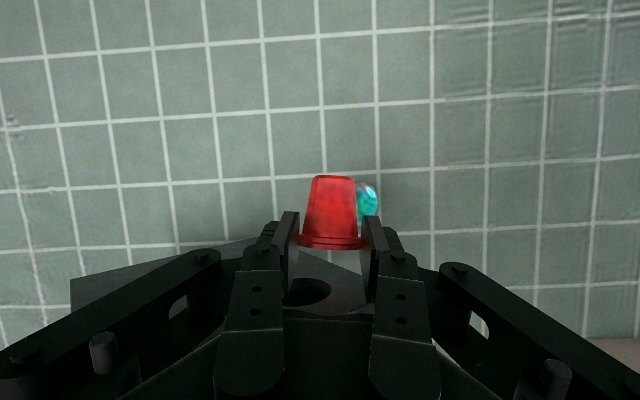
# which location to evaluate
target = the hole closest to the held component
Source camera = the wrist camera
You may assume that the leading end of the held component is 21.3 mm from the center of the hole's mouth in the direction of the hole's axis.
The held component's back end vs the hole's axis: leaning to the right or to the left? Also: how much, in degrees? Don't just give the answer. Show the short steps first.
Leading end at (329, 245)
30 mm back along its center line: (333, 180)
If it were straight, that would be at (325, 180)
The difference has a component of 8.4 px to the right
At about 2.23 px/mm, that's 8.4 / 2.23 = 3.8 mm
Its back end leans asin(3.8 / 30) = 7° that way, so its leading end points to the left
=> Right, 7°

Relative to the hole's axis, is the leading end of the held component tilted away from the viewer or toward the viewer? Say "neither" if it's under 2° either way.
Toward

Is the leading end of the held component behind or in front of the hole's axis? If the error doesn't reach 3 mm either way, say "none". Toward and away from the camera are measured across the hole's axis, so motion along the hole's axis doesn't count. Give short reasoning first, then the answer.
Leading end at (329, 245), hole at (298, 291)
Gap along the axis ≈ 21.3 mm
Pushed straight in, it lands at (331, 289)
Its miss has a component of 1.2 px toward the viewer
Scale that way ≈ 0.91 px/mm
Offset = 1.2 / 0.91 = 1.3 mm
=> none
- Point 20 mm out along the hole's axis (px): (295, 250)
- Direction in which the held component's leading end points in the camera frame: [-0.06, 1.00, -0.02]
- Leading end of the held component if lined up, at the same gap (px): (295, 247)
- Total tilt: 13°
